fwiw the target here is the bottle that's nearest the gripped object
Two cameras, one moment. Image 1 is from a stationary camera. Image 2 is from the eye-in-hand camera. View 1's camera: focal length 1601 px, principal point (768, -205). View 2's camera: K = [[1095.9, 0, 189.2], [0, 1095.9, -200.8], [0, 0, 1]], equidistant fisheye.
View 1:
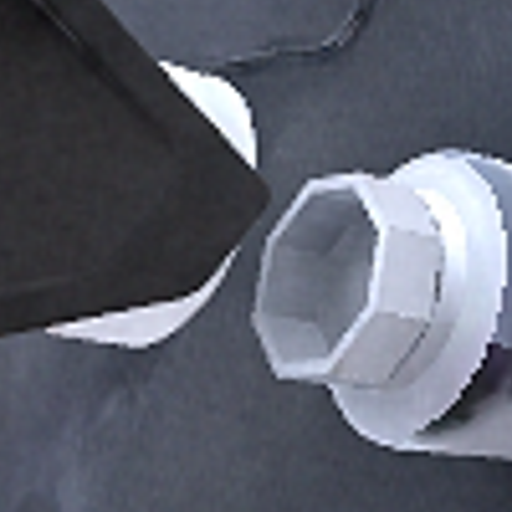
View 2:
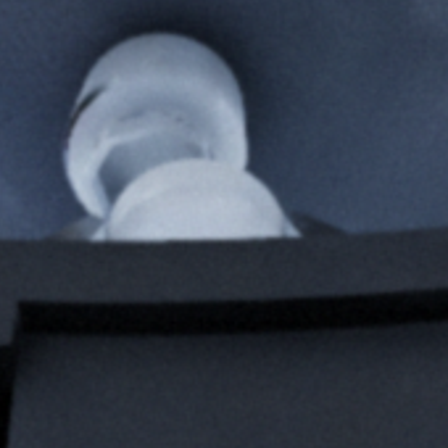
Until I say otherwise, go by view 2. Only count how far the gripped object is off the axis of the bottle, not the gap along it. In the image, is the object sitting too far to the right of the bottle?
Yes

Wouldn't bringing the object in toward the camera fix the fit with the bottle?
Yes

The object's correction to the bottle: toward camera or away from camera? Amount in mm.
Toward camera, 2.0 mm.
